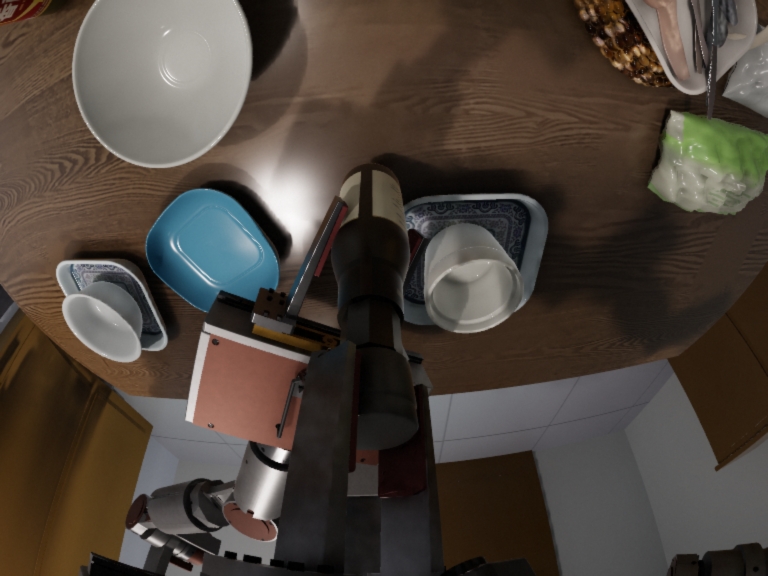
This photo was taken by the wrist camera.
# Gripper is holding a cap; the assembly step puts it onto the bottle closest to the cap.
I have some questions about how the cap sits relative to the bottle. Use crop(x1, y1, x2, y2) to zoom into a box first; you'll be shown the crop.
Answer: crop(260, 310, 420, 470)
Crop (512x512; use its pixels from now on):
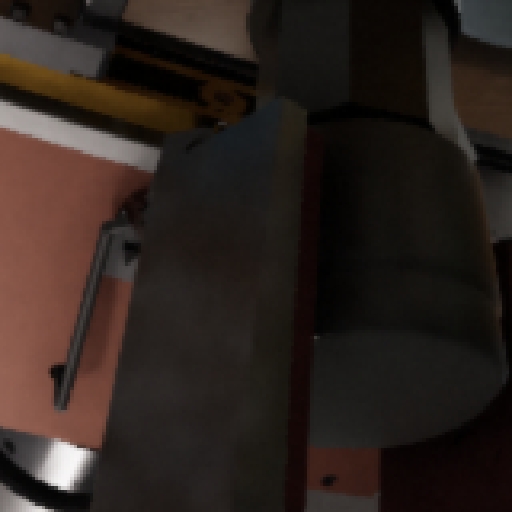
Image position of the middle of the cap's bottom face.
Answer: (354, 201)
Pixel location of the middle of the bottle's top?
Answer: (355, 168)
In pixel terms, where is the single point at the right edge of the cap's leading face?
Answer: (481, 194)
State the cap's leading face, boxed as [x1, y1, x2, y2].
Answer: [226, 118, 481, 270]
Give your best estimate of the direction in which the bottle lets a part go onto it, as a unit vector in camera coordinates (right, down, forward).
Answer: [-0.03, -0.66, 0.75]
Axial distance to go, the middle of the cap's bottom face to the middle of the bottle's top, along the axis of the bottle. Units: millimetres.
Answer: 5 mm
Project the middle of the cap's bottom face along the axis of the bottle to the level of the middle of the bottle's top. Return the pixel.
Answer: (353, 167)
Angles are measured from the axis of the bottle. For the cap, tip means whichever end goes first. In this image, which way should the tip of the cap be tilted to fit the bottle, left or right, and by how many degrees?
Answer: Right, 3 degrees
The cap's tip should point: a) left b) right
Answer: b
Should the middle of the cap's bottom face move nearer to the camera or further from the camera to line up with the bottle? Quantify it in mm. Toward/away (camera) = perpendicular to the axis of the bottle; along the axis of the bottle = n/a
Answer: 0 mm
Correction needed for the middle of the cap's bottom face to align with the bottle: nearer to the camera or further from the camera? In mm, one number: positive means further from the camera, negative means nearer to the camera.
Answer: 0
